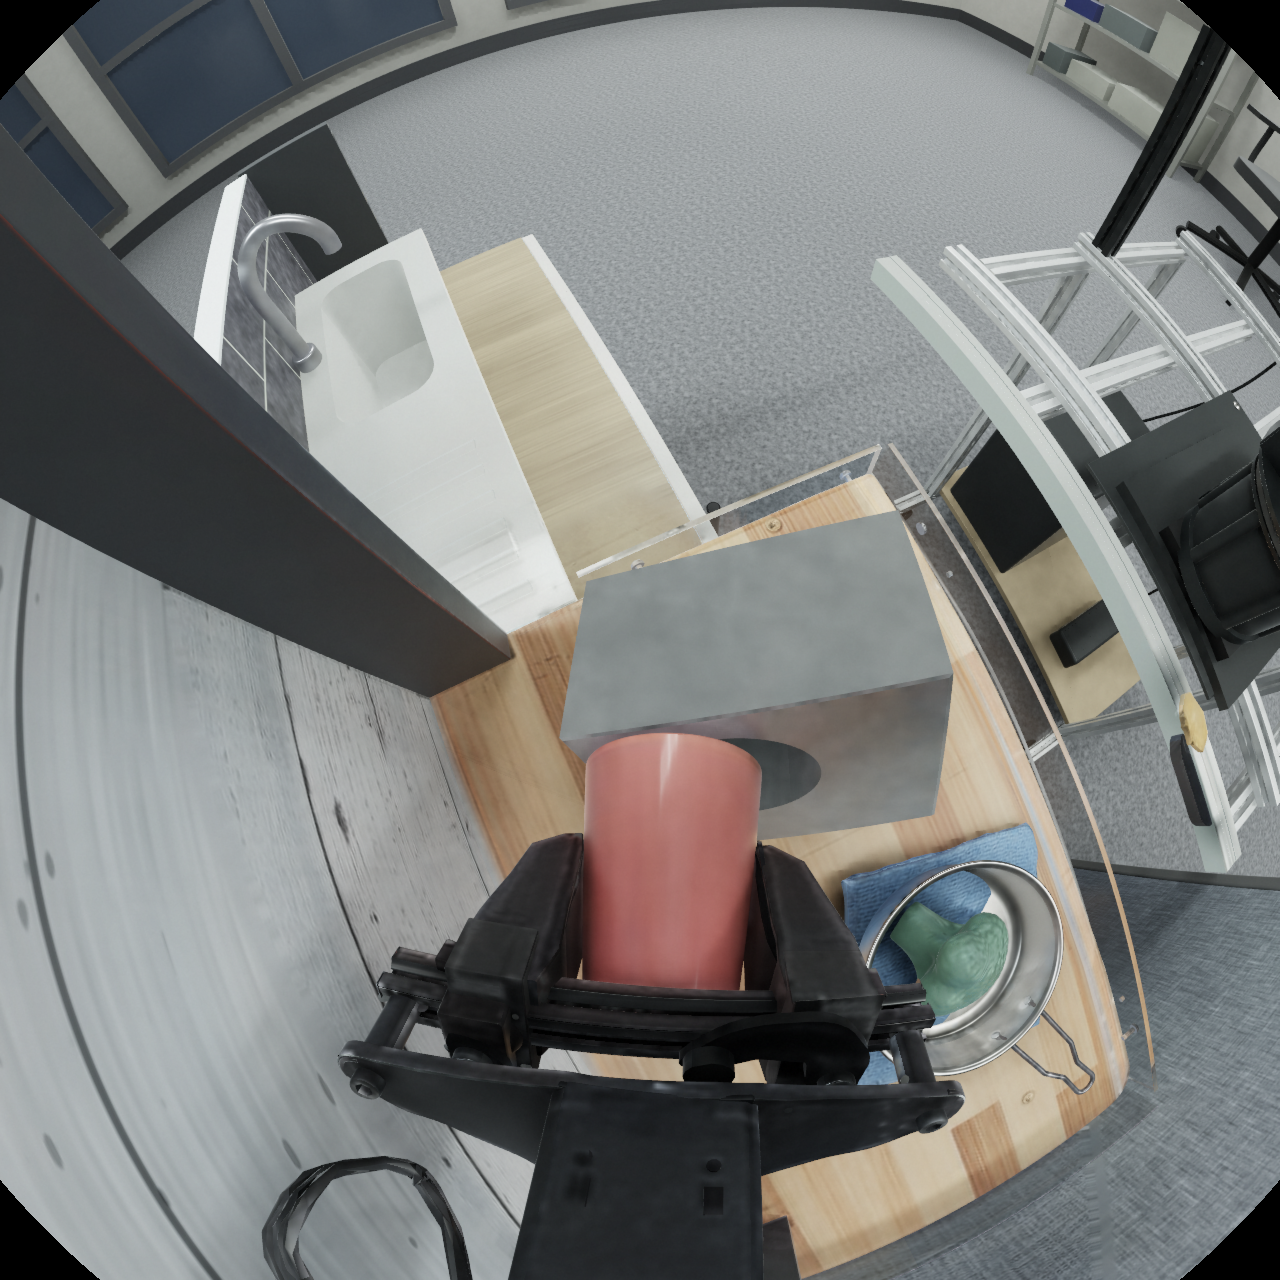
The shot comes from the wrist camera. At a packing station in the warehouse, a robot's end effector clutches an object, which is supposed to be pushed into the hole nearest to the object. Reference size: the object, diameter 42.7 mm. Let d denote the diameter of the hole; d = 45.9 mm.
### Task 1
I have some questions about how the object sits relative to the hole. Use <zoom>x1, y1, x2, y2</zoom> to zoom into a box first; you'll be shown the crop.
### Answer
<zoom>370, 540, 880, 1050</zoom>
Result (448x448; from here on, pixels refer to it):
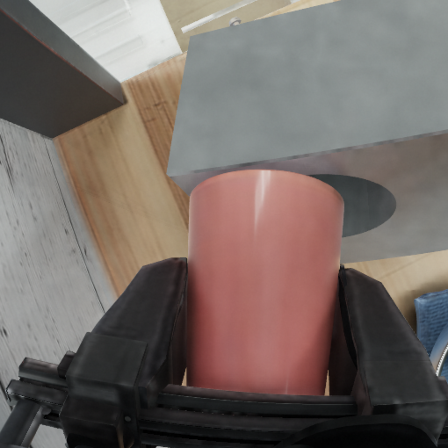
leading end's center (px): (266, 206)
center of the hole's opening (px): (319, 211)
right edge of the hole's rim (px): (395, 210)
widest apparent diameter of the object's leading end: 154 px
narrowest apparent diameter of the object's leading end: 66 px
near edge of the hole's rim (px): (323, 174)
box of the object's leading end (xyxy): [190, 168, 344, 235]
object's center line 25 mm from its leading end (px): (261, 293)
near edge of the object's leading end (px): (263, 168)
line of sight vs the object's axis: 65 deg
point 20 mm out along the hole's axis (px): (319, 275)
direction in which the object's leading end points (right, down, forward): [0.08, -0.78, 0.62]
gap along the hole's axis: 3.4 mm
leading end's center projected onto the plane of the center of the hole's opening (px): (267, 195)
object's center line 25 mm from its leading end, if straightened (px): (262, 293)

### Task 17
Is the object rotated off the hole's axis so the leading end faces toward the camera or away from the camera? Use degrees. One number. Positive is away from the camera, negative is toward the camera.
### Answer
0

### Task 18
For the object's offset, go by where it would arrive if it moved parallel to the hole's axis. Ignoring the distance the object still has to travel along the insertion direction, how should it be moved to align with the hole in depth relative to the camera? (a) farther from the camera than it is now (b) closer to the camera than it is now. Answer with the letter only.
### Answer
a
